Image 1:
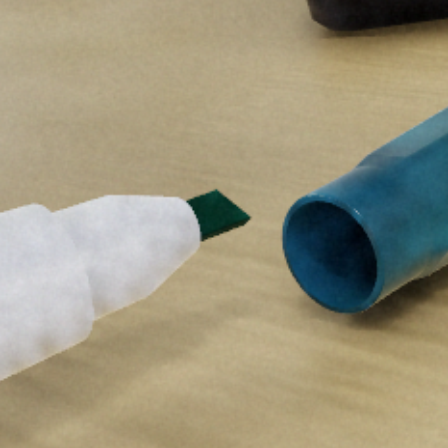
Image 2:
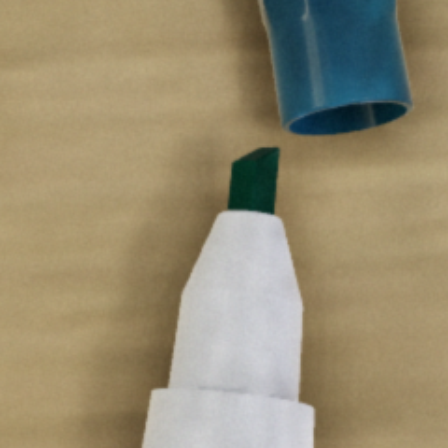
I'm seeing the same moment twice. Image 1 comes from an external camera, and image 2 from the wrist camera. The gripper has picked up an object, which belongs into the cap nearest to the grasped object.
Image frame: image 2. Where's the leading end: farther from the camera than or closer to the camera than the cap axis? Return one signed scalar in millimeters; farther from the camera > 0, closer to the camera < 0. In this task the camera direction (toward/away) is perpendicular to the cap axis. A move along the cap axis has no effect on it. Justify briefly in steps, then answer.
Image 2: leading end at (262, 144), cap at (347, 118)
Image 1: leading end at (242, 211), cap at (330, 255)
Let g be the gap along the axis, d the offset away from image 2's camera, and s the offset to the right in image 2
s ≈ -9.4 mm
In image 2 it looks 1.1 mm out along the axis: 0.98 g + 0.22 d + 0.01 s = 1.1
In image 1 it looks -9.6 mm across the axis (down is positive): 0.92 d + 0.4 s = -9.6
Solving: g = 2.6 mm, d = -6.3 mm
Answer: -6.3
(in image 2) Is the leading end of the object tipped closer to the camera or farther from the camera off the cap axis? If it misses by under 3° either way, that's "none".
none
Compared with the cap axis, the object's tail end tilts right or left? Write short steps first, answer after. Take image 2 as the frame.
Leading end at (262, 144)
20 mm back along its center line: (242, 350)
If it were straight, that would be at (290, 349)
The difference has a component of 47.6 px left
At about 10.21 px/mm, that's 47.6 / 10.21 = 4.7 mm
Its tail end leans asin(4.7 / 20) = 14° that way, so its leading end points right
Answer: left
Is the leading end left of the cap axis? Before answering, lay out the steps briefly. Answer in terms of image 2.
Leading end at (262, 144), cap at (347, 118)
Gap along the axis ≈ 2.6 mm
Pushed straight in, it lands at (258, 119)
Its miss has a component of 88.3 px left
Scale that way ≈ 9.35 px/mm
Offset = 88.3 / 9.35 = 9.4 mm
Answer: yes
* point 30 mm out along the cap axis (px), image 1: (148, 363)
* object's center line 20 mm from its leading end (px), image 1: (94, 267)
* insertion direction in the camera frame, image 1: [0.66, -0.38, 0.65]
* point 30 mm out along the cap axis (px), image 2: (398, 421)
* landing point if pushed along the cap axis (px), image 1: (256, 203)
